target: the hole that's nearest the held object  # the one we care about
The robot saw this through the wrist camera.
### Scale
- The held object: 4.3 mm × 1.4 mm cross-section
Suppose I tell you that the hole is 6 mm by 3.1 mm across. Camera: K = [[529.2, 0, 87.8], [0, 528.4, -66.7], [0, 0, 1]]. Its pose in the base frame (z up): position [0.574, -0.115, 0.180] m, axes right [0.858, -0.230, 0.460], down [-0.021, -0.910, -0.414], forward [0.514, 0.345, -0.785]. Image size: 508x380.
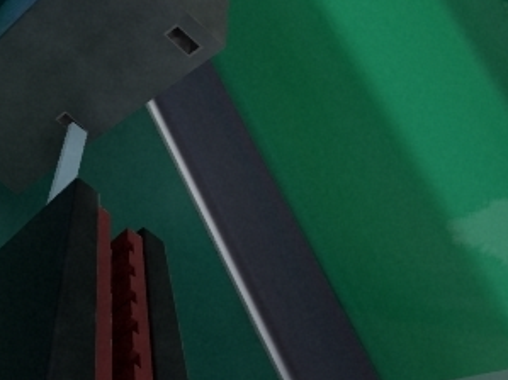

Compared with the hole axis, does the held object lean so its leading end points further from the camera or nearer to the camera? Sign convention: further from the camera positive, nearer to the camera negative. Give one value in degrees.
-1
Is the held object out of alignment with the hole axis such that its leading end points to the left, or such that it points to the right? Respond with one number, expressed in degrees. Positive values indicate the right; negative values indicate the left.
-5
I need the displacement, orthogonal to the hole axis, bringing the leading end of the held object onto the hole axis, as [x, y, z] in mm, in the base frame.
[-1.2, 1.0, -0.6]
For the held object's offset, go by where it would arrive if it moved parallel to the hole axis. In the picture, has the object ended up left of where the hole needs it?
No
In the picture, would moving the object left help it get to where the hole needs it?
Yes
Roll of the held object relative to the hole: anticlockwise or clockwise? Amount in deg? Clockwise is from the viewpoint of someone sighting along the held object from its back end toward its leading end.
Can't tell exactly from this view: probably between 19 deg clockwise and 10 deg anticlockwise. I'd look again from closer, or from another side.
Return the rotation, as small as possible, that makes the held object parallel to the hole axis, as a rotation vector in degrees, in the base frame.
[0, -2, -5]
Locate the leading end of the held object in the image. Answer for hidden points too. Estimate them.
(78, 128)
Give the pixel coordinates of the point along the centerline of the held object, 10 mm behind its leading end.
(68, 165)
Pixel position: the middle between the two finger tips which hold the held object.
(74, 268)
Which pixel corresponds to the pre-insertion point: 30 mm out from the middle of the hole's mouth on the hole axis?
(22, 246)
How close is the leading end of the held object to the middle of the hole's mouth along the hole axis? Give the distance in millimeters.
0.2 mm
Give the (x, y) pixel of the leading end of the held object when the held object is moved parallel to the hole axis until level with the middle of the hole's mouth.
(78, 128)
